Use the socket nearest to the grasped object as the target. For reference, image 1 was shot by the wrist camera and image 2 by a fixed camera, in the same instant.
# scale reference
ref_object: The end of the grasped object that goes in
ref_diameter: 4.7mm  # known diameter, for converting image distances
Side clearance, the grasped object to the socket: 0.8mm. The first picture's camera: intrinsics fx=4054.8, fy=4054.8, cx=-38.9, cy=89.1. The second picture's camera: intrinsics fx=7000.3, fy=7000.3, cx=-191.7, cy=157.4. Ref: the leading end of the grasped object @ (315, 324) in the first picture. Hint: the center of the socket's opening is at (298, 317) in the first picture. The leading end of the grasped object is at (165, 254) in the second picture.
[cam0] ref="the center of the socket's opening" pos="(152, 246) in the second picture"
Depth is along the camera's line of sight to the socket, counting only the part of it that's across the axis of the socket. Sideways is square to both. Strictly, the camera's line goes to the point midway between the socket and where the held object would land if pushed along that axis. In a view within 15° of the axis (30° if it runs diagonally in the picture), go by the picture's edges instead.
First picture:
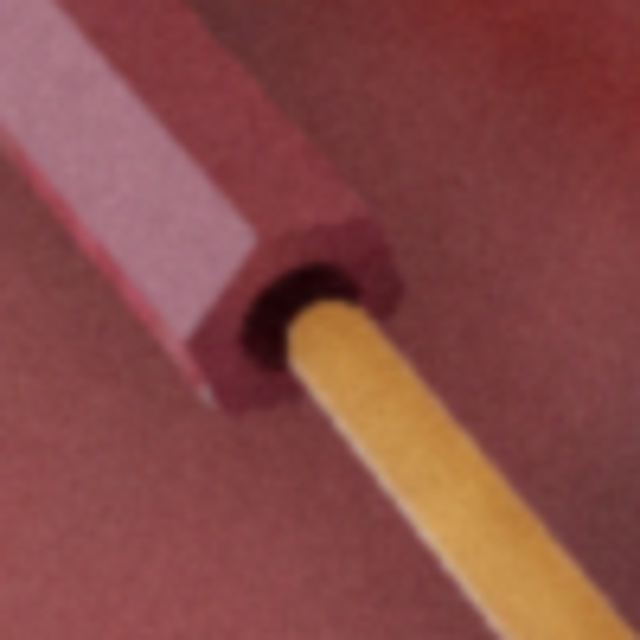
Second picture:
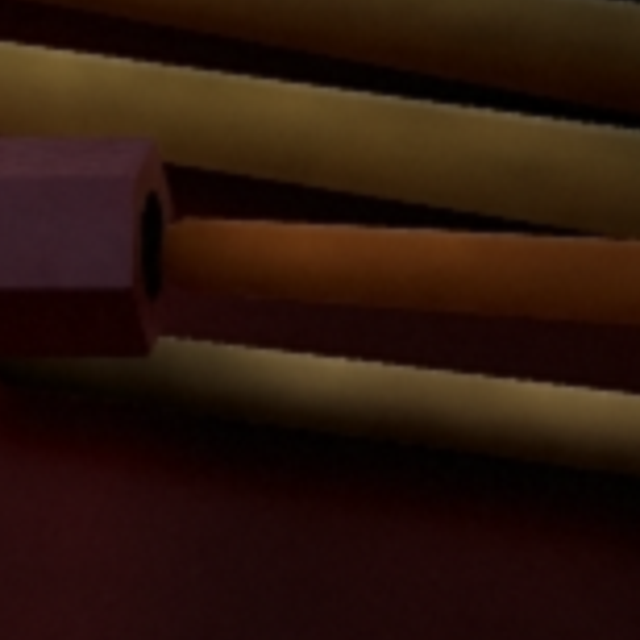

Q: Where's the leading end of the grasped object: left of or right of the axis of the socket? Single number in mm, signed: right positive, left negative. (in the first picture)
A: 0.4
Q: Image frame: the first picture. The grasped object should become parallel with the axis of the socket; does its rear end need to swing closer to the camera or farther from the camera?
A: closer
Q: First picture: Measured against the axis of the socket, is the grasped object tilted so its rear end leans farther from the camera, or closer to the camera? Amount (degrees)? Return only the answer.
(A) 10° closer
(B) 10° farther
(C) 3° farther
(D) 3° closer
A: C
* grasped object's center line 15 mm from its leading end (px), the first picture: (486, 537)
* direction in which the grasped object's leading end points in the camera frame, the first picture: [-0.45, -0.60, 0.66]
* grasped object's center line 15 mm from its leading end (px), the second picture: (427, 270)
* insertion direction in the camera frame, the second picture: [-0.97, 0.01, 0.25]
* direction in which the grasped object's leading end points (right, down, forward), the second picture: [-0.96, -0.06, 0.27]
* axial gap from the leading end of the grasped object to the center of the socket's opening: 0.7 mm
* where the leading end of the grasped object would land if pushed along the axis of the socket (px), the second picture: (154, 254)
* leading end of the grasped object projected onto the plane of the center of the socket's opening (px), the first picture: (308, 316)
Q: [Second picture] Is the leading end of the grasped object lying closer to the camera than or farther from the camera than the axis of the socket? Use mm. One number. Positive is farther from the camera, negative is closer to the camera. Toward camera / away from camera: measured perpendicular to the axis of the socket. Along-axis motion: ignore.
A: 0.4
